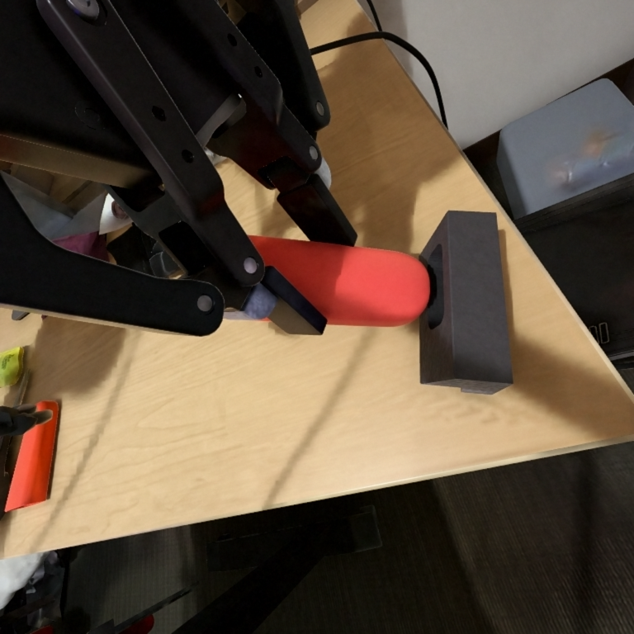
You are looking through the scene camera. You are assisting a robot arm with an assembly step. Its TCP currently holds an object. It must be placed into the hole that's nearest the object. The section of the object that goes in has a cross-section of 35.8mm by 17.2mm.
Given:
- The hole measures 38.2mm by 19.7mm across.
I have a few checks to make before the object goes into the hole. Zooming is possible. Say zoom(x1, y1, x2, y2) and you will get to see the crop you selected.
zoom(260, 160, 490, 390)
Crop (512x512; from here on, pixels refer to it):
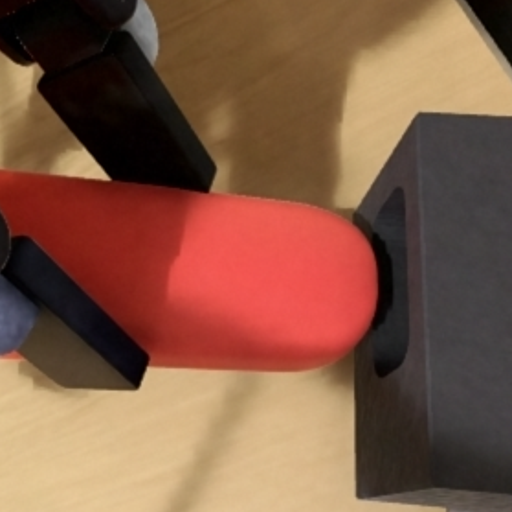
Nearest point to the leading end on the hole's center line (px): [377, 282]
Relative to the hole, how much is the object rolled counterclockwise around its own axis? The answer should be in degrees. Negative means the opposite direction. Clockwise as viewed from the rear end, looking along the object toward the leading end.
4.7
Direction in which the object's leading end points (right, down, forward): [0.99, 0.09, -0.06]
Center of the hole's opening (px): [388, 283]
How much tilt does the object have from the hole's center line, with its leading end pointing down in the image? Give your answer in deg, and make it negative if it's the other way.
0.7
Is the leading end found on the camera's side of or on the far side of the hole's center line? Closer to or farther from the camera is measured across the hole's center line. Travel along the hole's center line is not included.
Far side
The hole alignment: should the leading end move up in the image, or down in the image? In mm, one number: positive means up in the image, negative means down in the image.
2.5
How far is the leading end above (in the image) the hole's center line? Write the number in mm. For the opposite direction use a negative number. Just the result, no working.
-2.5
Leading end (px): [368, 293]
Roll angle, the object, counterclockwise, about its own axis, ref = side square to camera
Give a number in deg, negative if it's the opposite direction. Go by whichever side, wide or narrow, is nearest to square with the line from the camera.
27.6
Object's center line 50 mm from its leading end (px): [136, 274]
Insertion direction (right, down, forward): [0.99, 0.08, -0.07]
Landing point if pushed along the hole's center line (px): [379, 294]
